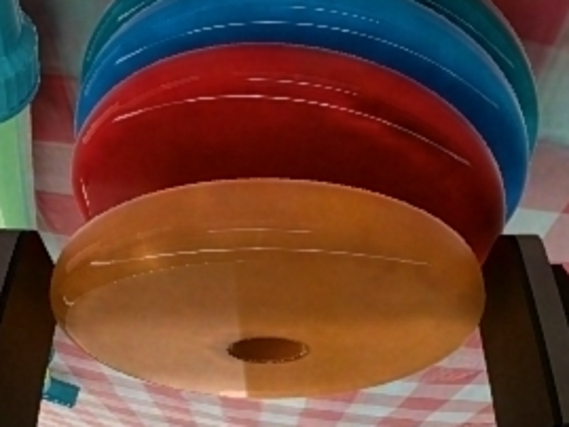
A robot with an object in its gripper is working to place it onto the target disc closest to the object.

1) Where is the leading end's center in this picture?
(267, 293)

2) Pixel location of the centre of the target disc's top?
(279, 247)

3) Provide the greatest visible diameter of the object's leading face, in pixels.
403 px

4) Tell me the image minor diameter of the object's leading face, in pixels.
185 px

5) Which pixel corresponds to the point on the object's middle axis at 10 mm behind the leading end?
(267, 337)

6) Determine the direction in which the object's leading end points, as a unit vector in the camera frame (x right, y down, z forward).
[-0.01, -0.81, 0.59]

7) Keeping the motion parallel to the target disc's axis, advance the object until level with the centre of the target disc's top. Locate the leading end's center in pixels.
(274, 249)

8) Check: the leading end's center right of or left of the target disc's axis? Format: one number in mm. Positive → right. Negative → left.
-1.1

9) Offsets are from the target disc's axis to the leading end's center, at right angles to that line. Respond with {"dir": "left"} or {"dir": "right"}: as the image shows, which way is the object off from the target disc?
{"dir": "left"}

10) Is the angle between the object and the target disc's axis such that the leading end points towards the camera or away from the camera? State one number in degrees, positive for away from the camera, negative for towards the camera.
0

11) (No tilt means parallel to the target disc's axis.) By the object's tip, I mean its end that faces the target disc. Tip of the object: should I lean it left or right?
Right.

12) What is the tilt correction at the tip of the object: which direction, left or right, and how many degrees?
Right, 8°
